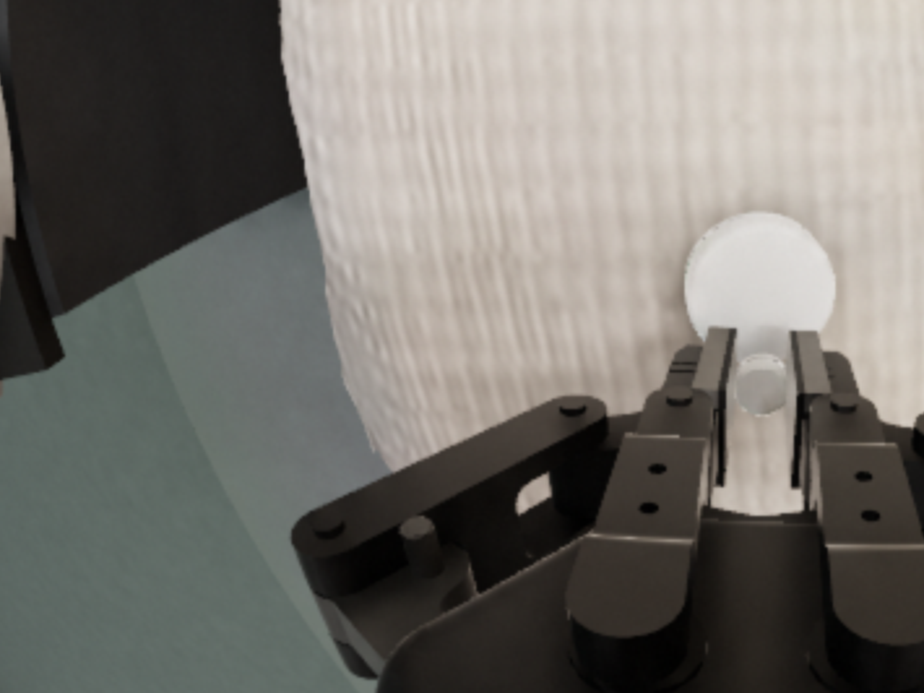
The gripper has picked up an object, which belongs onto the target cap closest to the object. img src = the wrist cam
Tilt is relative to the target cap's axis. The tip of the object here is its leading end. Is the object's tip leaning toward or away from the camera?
It's leaning away from the camera.

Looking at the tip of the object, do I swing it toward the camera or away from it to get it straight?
Toward

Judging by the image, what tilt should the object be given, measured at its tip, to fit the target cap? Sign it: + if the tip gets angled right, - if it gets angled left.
-6.0°

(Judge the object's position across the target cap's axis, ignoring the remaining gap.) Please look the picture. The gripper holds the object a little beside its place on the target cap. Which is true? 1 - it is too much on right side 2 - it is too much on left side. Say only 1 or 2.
2

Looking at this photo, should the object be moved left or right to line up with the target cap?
It should be moved right.

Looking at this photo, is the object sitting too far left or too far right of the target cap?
It's sitting too far left.

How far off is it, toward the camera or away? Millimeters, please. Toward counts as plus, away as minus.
-18.8 mm

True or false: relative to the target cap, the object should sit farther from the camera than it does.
False
